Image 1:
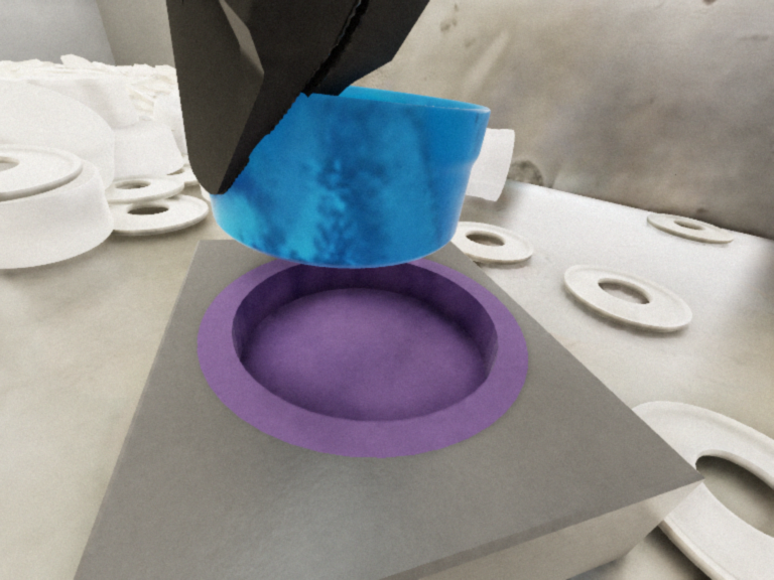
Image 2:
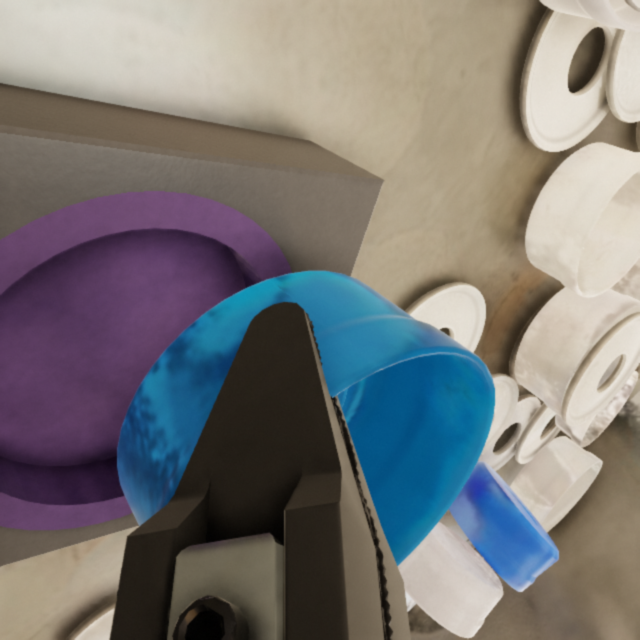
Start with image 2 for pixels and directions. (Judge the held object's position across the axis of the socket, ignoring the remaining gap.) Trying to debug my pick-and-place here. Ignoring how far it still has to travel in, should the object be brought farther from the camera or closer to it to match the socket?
Closer

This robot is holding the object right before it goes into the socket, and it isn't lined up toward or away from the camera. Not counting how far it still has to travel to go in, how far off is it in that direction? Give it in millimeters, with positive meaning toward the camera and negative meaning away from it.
-7.6 mm

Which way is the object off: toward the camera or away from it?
Away from the camera, 7.6 mm.

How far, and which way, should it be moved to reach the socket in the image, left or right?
15.8 mm left
